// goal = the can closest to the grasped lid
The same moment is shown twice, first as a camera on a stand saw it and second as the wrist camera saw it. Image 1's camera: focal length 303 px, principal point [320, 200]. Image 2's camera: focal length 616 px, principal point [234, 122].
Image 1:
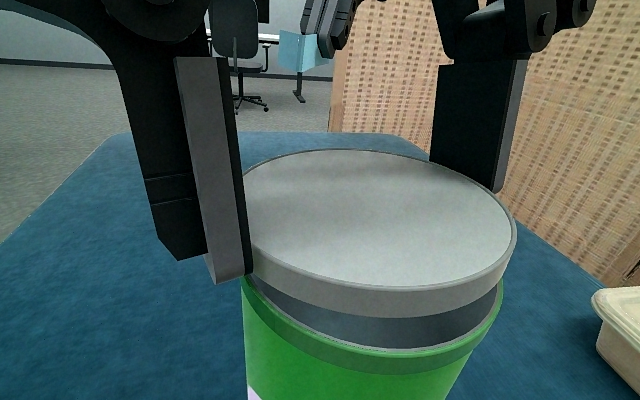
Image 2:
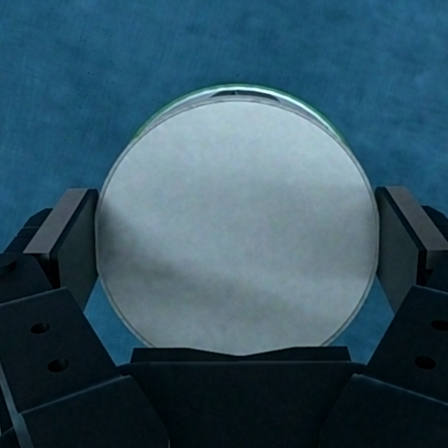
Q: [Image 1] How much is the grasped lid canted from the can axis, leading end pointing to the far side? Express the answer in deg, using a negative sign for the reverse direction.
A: -1.7
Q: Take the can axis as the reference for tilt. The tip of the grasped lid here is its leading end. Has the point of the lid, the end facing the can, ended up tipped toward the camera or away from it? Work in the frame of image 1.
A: Toward the camera
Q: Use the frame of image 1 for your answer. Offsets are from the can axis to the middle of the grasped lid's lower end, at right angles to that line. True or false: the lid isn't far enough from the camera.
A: False
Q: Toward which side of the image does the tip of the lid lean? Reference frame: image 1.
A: Right
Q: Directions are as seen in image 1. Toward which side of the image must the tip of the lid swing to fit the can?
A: Left
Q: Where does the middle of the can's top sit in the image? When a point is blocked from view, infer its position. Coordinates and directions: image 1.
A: [366, 236]
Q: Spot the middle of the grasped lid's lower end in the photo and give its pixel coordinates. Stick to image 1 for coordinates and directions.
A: [361, 213]
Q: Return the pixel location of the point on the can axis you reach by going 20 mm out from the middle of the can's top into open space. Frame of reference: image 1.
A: [380, 168]
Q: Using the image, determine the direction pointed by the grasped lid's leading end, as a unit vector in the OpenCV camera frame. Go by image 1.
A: [-0.04, 0.88, 0.47]
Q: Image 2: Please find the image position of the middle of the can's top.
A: [237, 214]
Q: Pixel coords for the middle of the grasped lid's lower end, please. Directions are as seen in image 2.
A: [236, 232]
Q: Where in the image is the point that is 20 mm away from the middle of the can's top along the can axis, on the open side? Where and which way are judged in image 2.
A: [236, 232]
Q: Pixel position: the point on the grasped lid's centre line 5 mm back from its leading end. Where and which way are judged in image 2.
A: [236, 238]
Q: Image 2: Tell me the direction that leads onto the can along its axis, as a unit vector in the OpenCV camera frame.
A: [0.02, -0.06, 1.00]
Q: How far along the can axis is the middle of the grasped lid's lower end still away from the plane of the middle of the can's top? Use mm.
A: 5.1 mm
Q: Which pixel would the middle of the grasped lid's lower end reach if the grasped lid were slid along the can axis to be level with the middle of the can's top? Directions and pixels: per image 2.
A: [237, 228]
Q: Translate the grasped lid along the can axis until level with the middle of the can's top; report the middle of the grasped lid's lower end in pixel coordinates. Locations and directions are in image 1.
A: [358, 228]
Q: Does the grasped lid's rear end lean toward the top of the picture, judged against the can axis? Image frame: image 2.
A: no
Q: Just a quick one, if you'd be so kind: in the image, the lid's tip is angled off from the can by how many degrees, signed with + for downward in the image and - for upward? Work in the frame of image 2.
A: -3.5°
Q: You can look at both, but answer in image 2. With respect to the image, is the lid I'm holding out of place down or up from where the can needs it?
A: down
